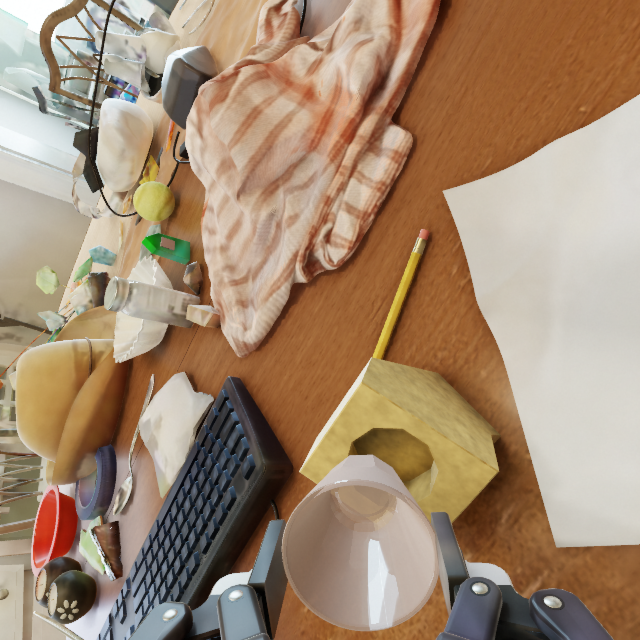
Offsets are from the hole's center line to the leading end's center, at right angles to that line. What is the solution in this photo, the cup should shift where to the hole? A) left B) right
B
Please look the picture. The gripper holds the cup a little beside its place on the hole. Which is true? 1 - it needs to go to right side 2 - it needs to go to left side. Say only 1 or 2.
1
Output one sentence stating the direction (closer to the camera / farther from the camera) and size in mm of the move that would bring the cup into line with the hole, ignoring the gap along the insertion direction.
Move it 4 mm closer to the camera.
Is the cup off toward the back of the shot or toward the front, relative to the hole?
Toward the back
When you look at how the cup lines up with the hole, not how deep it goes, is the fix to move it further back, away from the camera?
No
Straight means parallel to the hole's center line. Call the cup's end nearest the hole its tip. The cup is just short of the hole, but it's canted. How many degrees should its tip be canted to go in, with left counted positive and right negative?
-5°
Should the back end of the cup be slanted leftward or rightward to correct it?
It should be slanted leftward.
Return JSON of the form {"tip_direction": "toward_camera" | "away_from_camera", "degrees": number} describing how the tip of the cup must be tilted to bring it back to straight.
{"tip_direction": "toward_camera", "degrees": 11}
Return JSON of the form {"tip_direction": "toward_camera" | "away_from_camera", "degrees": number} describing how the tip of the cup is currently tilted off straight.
{"tip_direction": "away_from_camera", "degrees": 11}
